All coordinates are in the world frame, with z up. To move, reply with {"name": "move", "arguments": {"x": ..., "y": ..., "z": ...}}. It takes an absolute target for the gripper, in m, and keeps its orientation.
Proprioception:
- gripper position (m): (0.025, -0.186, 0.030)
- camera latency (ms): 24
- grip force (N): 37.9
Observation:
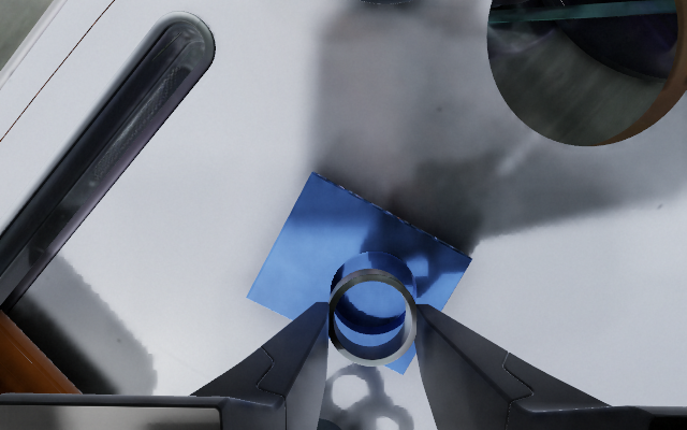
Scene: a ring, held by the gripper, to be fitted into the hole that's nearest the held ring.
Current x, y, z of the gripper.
(0.025, -0.186, 0.030)
